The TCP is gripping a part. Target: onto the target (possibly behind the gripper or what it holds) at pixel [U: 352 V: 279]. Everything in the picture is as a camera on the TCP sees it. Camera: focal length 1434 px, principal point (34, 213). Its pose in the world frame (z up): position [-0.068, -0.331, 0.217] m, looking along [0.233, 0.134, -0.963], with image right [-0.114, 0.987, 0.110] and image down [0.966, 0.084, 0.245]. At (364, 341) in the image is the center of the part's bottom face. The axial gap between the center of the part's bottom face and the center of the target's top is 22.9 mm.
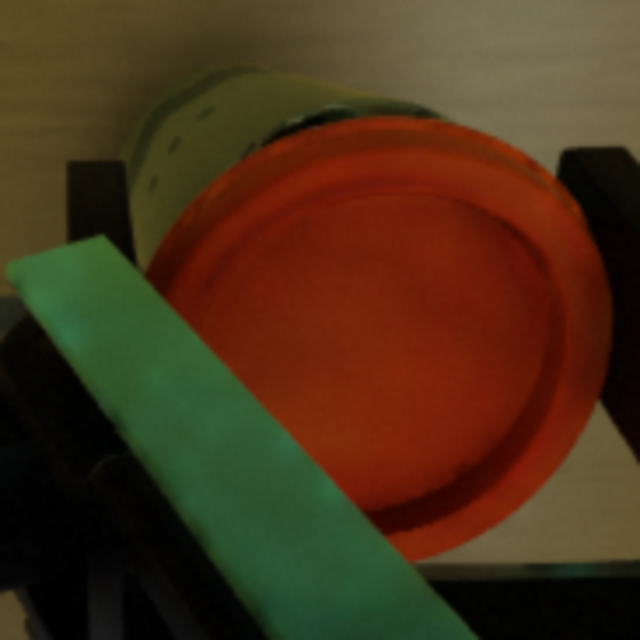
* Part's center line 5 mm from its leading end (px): (374, 363)
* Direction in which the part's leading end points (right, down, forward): [-0.02, -0.37, 0.93]
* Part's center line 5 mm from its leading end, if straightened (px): (379, 357)
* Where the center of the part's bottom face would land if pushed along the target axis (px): (303, 281)
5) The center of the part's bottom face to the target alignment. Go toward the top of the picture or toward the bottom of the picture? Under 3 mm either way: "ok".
ok
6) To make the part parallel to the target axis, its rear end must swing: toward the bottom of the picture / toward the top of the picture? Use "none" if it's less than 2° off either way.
Up
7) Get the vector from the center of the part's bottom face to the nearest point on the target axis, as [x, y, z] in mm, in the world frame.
[-0.8, 6.2, 0.0]
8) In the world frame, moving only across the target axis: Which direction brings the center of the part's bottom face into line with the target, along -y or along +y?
+y
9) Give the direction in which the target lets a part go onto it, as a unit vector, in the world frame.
[0.00, 0.00, -1.00]
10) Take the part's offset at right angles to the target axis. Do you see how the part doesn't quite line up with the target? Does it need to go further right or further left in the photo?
It needs to go further right.
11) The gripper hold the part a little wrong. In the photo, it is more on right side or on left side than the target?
Left side
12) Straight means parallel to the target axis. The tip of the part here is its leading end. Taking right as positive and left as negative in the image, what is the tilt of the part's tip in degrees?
5°
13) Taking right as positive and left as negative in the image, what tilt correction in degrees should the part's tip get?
-5°
